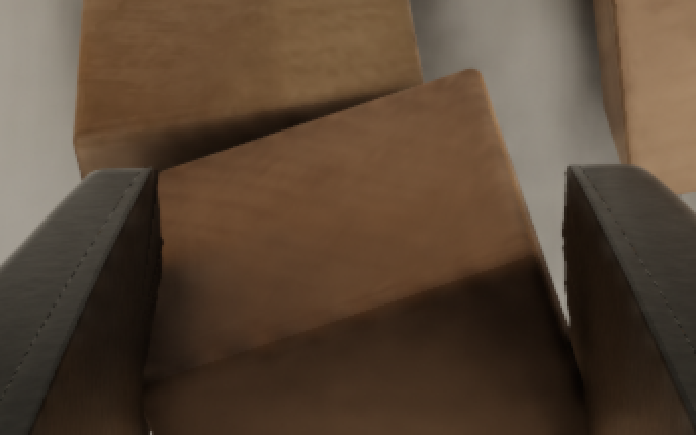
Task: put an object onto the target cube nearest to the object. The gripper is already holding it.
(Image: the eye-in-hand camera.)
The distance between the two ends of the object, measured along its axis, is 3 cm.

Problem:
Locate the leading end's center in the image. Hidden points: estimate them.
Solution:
(363, 265)

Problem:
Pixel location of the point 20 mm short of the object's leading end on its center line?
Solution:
(385, 405)

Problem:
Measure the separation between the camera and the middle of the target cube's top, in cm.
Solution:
18.1 cm

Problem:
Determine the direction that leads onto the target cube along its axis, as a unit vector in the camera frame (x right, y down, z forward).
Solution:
[-0.08, -0.46, 0.88]

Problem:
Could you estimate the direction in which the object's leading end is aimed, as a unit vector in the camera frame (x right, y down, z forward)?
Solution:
[-0.09, -0.31, 0.95]

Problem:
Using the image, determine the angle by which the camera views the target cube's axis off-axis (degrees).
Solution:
40°

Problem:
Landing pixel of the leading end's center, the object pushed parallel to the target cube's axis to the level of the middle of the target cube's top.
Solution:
(359, 236)

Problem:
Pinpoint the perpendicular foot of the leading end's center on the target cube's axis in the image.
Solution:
(275, 279)

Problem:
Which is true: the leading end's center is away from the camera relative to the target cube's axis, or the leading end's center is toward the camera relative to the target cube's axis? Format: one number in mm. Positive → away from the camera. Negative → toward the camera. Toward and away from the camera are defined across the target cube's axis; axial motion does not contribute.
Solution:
-0.6

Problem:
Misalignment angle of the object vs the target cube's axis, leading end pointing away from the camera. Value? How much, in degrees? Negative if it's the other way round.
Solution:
+10

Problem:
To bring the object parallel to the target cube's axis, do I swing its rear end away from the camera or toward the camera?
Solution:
away

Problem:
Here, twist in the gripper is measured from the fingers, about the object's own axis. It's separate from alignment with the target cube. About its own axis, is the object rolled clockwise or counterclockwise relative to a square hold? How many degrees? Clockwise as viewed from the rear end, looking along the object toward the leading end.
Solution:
counterclockwise, 17°

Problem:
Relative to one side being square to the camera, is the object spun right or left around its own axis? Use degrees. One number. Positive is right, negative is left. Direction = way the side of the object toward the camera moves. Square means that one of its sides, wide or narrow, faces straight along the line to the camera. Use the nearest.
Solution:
-10

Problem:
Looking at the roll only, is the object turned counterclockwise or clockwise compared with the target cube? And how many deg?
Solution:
counterclockwise, 10°

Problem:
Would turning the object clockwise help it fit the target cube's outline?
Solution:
Yes.

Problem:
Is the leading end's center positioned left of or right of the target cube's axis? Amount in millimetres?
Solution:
right, 7.5 mm

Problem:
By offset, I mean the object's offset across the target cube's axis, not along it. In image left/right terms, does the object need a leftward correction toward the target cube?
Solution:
Yes
